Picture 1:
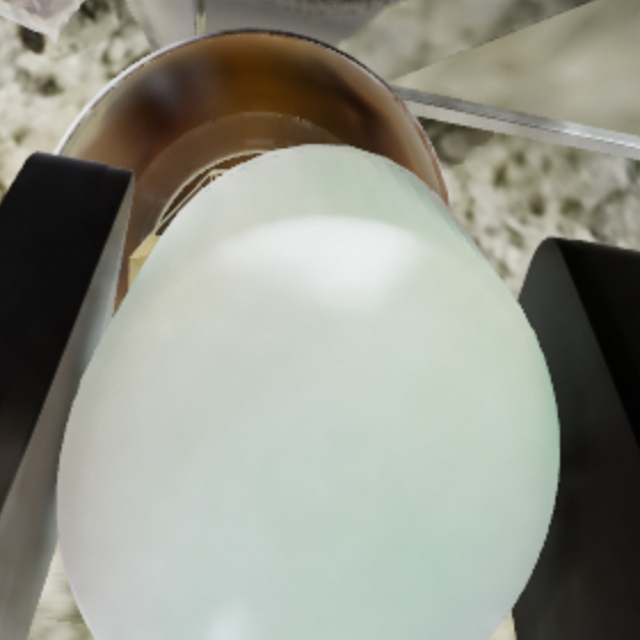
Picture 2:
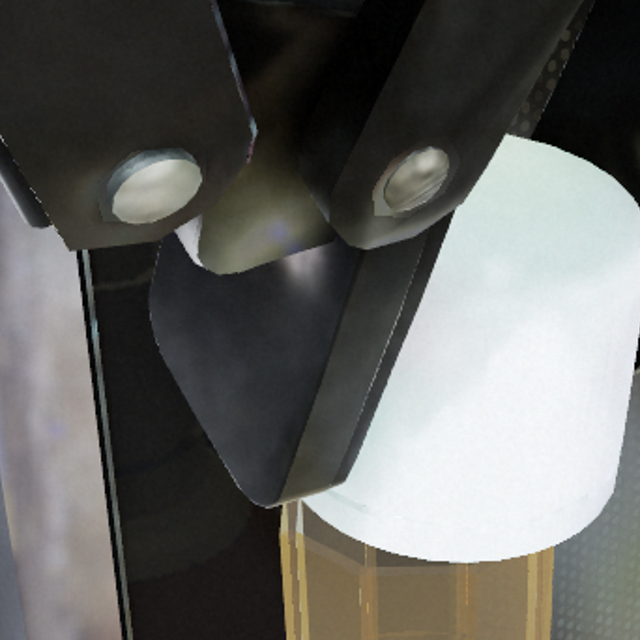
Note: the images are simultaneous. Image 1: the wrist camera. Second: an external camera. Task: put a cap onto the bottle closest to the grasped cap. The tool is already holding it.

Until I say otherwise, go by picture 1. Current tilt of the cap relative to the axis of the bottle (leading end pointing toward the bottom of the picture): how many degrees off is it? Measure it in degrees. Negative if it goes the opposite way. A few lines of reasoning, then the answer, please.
Leading end at (309, 325)
20 mm back along its center line: (328, 427)
If it were straight, that would be at (341, 383)
The difference has a component of 44.1 px toward the bottom of the picture
At about 16.92 px/mm, that's 44.1 / 16.92 = 2.6 mm
Its back end leans asin(2.6 / 20) = 7° that way, so its leading end points toward the top of the picture
Answer: -7
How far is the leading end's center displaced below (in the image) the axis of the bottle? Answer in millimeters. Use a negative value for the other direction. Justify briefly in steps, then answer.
Leading end at (309, 325), bottle at (266, 308)
Gap along the axis ≈ 3.9 mm
Pushed straight on, it lands at (305, 317)
Its miss has a component of 10.4 px toward the bottom of the picture
Scale that way ≈ 11.77 px/mm
Offset = 10.4 / 11.77 = 0.9 mm
Answer: 0.9
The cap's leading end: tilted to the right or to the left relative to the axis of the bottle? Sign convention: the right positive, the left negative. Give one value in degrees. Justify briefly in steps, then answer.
Leading end at (309, 325)
20 mm back along its center line: (328, 427)
If it were straight, that would be at (341, 383)
The difference has a component of 12.5 px to the left
At about 15.65 px/mm, that's 12.5 / 15.65 = 0.8 mm
Its back end leans asin(0.8 / 20) = 2° that way, so its leading end points to the right
Answer: 2
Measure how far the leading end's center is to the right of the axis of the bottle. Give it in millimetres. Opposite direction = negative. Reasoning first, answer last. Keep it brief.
Leading end at (309, 325), bottle at (266, 308)
Gap along the axis ≈ 3.9 mm
Pushed straight on, it lands at (305, 317)
Its miss has a component of 38.7 px to the right
Scale that way ≈ 11.19 px/mm
Offset = 38.7 / 11.19 = 3.5 mm
Answer: 3.5
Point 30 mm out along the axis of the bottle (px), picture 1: (296, 395)
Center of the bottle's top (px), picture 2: (415, 503)
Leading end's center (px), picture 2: (449, 455)
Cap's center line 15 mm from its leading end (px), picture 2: (461, 307)
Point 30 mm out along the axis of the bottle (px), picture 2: (411, 175)
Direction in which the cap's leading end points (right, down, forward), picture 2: [-0.06, 0.75, 0.66]
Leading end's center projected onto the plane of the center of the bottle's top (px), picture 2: (450, 493)
